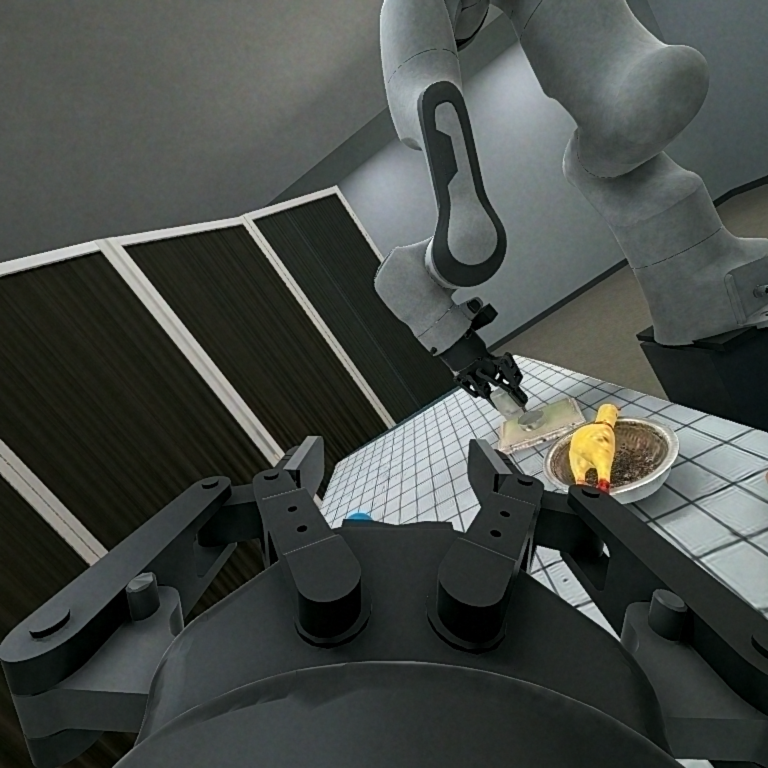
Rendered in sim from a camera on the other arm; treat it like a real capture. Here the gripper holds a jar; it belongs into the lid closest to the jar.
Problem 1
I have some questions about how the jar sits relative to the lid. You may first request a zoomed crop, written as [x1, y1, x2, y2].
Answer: [470, 350, 570, 450]
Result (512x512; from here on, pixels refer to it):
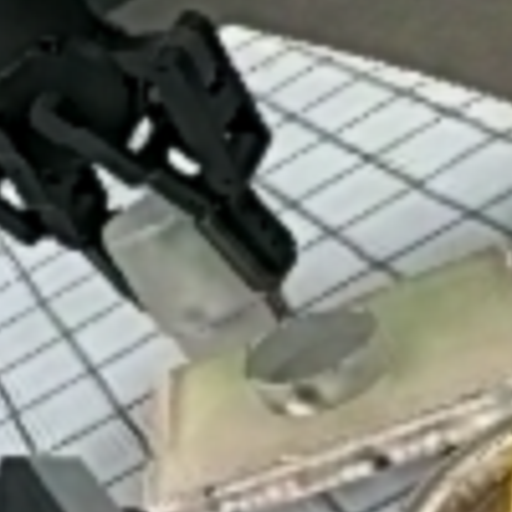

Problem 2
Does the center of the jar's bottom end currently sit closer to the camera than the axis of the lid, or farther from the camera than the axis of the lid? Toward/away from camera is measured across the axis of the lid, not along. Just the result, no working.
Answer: farther

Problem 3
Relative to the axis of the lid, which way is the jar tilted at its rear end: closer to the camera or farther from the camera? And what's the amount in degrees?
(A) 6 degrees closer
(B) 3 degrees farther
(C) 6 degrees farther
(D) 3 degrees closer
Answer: C
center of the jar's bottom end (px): (236, 328)
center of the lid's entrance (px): (308, 345)
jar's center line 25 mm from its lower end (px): (200, 271)
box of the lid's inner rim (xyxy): [248, 308, 369, 383]
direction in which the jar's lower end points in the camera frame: [0.54, 0.84, 0.05]
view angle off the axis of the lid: 63 degrees
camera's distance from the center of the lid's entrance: 60.6 cm
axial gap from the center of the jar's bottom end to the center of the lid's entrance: 7 mm
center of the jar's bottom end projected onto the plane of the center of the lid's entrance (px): (246, 345)
